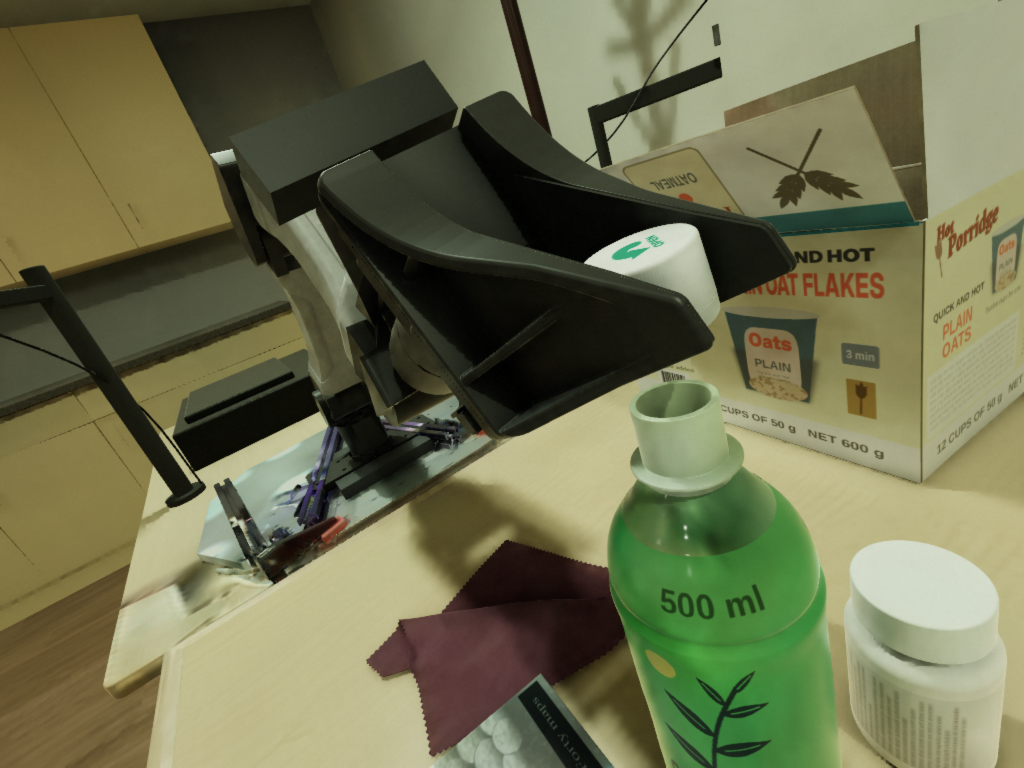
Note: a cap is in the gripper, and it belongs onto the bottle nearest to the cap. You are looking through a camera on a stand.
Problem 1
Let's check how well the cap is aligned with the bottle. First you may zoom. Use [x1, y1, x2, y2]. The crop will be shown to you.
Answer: [470, 200, 800, 530]
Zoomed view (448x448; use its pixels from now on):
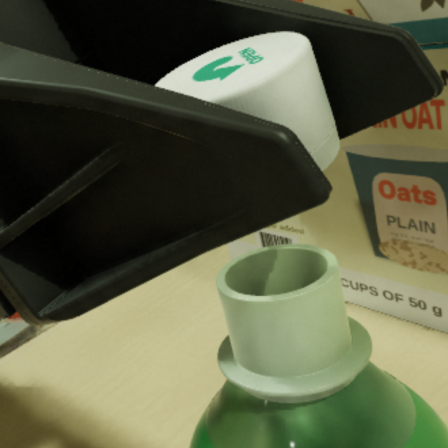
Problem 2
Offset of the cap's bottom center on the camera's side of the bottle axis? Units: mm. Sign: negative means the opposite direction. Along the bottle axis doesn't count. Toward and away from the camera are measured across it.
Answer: 4.5
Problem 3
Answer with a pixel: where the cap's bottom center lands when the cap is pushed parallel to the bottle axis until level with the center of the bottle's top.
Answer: (278, 279)
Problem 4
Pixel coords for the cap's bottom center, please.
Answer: (254, 165)
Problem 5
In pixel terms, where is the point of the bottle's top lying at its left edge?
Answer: (215, 280)
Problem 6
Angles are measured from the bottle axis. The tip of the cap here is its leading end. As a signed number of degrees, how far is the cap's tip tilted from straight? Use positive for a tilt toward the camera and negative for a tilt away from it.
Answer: -7°
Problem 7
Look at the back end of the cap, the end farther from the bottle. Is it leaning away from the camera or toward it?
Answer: Toward it
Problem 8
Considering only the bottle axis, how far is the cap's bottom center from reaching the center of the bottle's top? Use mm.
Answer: 25.4 mm
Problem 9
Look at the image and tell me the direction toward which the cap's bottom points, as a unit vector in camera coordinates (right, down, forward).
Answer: [0.41, 0.80, 0.43]
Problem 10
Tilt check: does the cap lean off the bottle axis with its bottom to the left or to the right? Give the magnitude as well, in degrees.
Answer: Right, 5°
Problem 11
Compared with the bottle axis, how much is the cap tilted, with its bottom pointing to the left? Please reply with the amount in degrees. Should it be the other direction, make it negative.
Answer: -5
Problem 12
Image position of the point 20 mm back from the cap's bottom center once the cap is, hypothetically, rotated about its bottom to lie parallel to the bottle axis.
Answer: (233, 63)
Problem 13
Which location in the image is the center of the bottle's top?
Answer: (274, 269)
